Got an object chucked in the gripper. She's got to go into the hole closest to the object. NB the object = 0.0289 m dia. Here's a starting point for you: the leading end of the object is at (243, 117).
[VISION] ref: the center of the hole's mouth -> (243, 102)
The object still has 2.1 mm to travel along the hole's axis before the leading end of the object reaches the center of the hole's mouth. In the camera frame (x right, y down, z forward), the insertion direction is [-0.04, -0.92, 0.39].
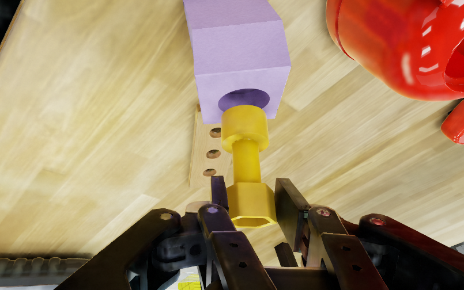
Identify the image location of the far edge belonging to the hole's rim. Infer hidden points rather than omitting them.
(244, 114)
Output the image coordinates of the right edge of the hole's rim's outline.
(270, 98)
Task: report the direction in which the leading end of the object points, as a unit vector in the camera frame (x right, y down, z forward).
[0.03, -0.87, 0.49]
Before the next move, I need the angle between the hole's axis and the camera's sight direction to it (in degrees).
61.2°
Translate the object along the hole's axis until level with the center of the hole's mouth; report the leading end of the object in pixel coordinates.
(243, 114)
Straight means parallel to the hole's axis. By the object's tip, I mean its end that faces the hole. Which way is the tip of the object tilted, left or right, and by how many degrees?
Right, 2.6 degrees
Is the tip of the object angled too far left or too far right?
Too far right
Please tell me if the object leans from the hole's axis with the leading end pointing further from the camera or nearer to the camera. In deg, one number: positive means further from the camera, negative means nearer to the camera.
7.1
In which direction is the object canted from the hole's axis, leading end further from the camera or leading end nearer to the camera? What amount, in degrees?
Further, 7.1°
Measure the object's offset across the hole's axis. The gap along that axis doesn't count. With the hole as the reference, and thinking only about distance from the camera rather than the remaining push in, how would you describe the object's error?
Further from the camera than the target
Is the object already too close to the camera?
No
